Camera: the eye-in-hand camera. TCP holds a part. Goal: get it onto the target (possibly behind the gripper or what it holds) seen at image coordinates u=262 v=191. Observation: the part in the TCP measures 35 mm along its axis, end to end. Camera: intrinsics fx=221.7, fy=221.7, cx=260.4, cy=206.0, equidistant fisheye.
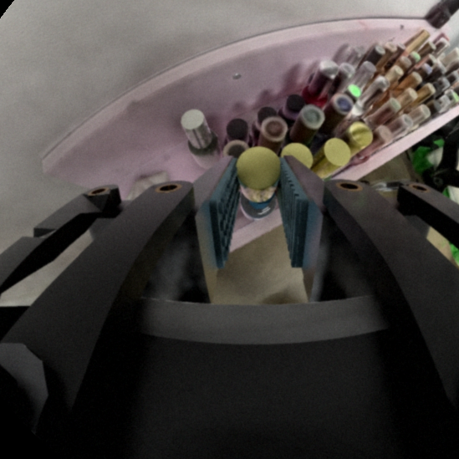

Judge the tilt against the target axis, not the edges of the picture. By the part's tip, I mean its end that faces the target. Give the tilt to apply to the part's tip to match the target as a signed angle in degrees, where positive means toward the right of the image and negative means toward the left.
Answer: -3°

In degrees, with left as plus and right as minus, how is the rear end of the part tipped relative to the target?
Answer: +3°

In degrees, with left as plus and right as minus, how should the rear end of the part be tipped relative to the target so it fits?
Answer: -3°

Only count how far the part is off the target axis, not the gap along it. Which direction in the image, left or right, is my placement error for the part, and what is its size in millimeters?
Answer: Left, 2.4 mm

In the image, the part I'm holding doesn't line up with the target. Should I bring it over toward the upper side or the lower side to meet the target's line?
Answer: lower

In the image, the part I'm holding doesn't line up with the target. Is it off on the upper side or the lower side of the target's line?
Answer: upper
